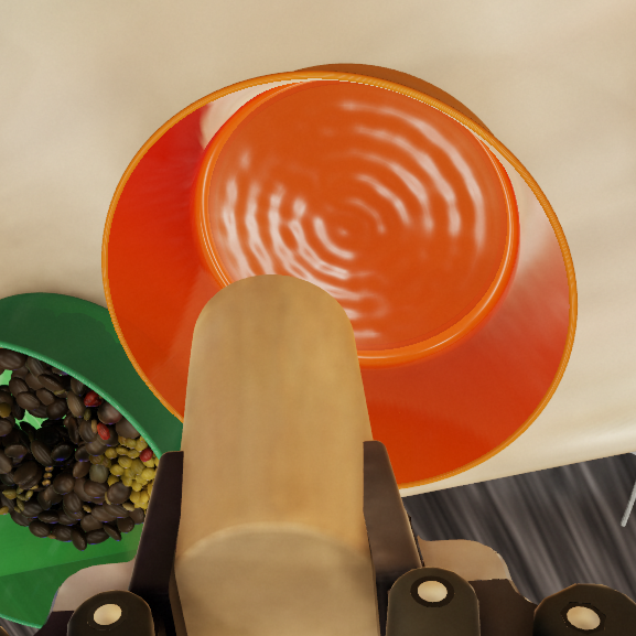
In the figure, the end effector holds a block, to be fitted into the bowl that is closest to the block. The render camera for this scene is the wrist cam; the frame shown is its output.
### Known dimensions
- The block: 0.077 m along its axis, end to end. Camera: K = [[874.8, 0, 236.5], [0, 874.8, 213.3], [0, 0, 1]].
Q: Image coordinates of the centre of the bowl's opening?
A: (323, 304)
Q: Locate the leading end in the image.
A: (273, 342)
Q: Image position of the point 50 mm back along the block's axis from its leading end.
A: (270, 495)
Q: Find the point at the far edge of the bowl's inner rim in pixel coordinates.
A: (258, 465)
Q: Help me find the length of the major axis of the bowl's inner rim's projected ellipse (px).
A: 467 px
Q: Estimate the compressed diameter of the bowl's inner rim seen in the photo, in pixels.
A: 394 px
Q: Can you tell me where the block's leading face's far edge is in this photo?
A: (250, 405)
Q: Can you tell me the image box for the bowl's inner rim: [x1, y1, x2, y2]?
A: [108, 79, 568, 487]
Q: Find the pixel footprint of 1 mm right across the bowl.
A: 4.0
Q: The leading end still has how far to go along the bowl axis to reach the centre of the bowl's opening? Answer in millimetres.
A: 18.7 mm
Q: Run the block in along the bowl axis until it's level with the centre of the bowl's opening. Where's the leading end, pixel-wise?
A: (290, 303)
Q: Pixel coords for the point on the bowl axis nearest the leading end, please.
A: (309, 344)
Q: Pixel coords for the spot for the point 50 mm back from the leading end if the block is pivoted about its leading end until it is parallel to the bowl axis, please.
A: (211, 487)
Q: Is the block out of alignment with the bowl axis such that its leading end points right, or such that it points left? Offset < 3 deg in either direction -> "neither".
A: Left
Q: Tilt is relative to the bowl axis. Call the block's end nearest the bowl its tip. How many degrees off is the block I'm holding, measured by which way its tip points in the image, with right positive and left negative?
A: -12°
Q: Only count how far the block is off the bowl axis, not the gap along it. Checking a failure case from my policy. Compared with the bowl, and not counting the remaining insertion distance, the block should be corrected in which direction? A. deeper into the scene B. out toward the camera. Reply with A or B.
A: B
